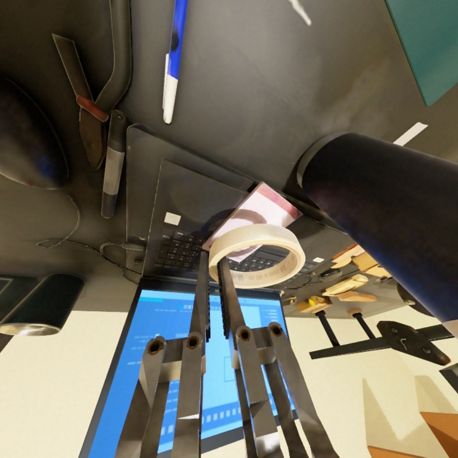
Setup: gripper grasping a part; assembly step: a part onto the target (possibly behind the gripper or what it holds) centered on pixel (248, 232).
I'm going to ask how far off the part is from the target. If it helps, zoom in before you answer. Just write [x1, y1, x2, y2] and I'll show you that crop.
[120, 10, 400, 290]
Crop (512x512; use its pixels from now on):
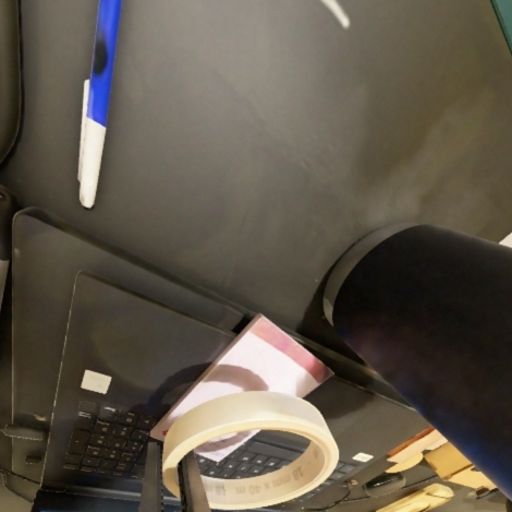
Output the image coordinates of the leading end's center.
(242, 446)
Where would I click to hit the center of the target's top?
(235, 407)
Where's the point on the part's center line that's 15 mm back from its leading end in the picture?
(245, 468)
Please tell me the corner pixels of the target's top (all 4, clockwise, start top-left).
(262, 314), (335, 374), (219, 462), (147, 436)
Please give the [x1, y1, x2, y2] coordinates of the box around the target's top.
[147, 314, 335, 462]
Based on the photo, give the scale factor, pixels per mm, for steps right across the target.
1.2
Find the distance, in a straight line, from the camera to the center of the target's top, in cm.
21.9 cm
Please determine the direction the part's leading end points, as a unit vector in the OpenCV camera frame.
[-0.02, -0.69, 0.72]
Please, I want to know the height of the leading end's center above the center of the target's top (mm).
55.9 mm
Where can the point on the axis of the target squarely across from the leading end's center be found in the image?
(252, 465)
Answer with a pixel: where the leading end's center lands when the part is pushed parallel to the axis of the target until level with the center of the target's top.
(225, 387)
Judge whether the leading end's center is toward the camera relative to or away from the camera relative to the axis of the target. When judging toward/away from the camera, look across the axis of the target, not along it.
toward
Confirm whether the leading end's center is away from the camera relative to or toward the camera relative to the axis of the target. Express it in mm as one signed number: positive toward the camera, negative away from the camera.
24.7
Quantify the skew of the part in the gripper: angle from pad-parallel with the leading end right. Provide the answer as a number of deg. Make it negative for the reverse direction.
6
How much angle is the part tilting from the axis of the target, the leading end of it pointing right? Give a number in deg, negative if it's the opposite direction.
5
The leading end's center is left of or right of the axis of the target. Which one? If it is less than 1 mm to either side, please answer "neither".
left
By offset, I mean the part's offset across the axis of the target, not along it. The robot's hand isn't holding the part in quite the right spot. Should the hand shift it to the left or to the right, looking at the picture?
It should shift it to the right.
